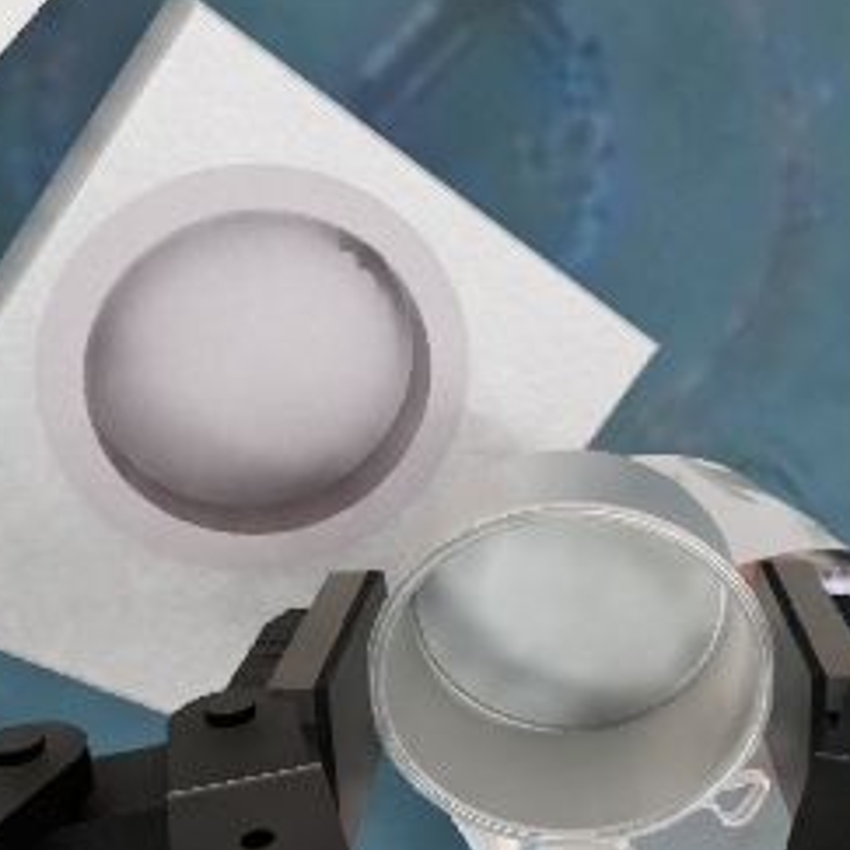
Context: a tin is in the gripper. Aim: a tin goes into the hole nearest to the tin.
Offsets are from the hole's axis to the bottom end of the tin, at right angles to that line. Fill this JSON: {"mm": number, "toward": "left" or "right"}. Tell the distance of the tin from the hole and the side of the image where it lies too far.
{"mm": 34, "toward": "right"}
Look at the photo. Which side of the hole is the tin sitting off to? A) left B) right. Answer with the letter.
B
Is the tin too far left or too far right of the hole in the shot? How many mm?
Right, 34 mm
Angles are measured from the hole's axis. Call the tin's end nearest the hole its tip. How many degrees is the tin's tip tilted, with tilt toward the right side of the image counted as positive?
21°
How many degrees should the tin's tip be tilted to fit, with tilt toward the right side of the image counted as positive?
-21°
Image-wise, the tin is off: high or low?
Low
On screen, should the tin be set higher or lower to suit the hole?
higher
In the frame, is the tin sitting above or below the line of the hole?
Below
